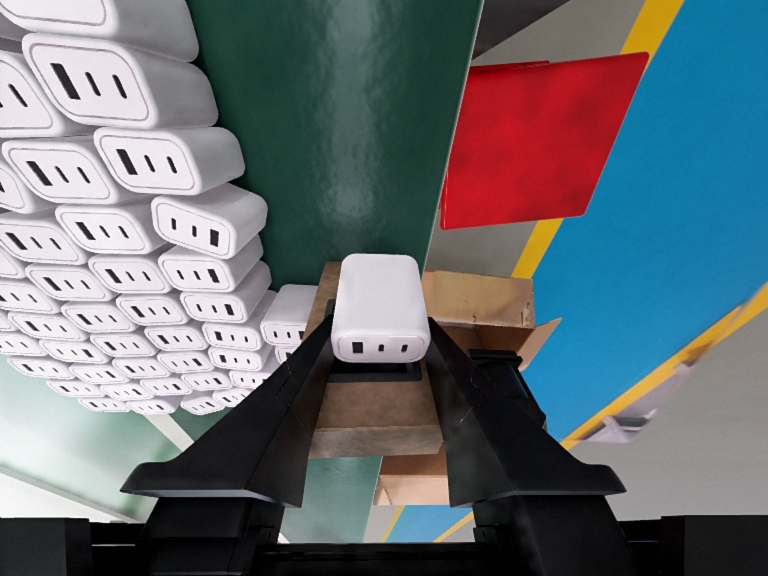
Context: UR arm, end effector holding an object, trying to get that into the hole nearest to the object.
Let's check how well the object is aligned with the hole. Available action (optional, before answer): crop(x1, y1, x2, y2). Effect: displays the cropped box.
crop(310, 220, 510, 420)
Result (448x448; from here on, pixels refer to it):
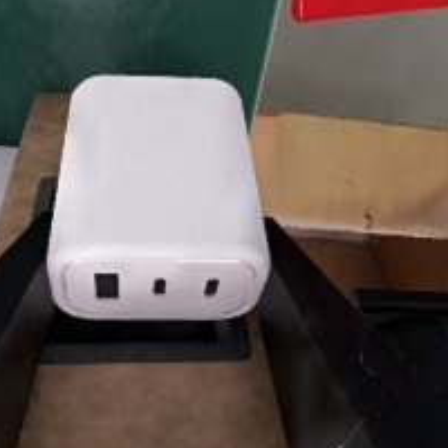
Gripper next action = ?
Swing the object's back end 10.9 deg to the far side, pivoting on its leading end. Shift the object 6.5 mm left. Then slide it straight in.
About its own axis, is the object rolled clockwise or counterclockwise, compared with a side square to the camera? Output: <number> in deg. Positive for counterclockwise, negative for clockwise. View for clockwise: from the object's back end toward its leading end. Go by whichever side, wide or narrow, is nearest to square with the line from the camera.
4.0
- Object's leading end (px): (154, 226)
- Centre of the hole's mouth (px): (129, 252)
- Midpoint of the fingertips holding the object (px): (162, 222)
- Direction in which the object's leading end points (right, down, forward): [-0.06, 0.68, 0.73]
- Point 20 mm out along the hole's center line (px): (129, 197)
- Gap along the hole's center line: 10.4 mm
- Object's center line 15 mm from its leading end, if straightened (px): (156, 182)
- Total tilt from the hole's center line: 10.9 deg
